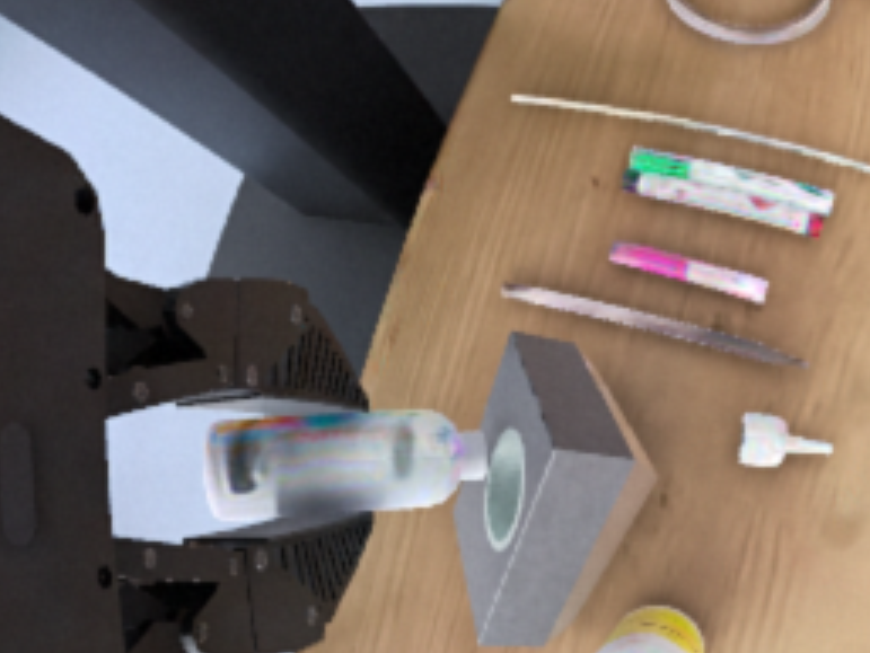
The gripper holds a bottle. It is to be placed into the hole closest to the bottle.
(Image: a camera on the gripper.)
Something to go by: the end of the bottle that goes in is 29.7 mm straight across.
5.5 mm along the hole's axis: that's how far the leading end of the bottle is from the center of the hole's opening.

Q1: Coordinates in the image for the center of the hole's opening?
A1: (503, 489)
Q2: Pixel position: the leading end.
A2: (481, 455)
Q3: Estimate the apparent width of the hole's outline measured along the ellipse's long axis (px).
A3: 104
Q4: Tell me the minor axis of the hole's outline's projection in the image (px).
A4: 32
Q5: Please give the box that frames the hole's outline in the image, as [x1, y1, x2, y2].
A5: [487, 437, 521, 541]
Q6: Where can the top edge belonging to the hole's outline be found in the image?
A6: (509, 437)
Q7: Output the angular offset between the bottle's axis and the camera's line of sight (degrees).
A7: 77
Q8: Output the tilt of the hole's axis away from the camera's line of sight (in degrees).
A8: 72
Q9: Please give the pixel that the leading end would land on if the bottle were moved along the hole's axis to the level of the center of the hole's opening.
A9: (497, 456)
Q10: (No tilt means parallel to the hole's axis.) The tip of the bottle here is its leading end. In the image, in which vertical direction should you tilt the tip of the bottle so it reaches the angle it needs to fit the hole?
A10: Down
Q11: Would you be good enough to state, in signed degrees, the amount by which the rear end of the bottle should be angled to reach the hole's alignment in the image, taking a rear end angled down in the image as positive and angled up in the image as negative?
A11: -9°
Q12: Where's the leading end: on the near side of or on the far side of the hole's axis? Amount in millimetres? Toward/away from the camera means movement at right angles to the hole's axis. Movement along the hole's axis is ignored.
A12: Can't tell exactly from this view: somewhere between 0.0 mm and 15.0 mm to the far side. I'd look again from closer, or from another side.
